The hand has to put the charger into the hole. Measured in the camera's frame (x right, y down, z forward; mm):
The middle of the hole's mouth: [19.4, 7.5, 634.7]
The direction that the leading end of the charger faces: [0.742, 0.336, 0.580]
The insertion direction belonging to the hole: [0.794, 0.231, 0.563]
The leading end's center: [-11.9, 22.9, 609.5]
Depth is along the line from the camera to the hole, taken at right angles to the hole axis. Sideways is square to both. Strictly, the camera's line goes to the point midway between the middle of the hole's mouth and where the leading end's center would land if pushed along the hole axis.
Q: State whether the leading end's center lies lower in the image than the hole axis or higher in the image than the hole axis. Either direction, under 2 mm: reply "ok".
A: Lower

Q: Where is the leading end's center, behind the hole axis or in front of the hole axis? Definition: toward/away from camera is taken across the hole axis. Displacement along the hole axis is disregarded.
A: In front

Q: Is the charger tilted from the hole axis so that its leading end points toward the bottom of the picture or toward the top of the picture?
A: Down

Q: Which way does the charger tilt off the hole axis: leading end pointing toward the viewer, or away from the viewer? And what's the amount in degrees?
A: Away, 2 degrees
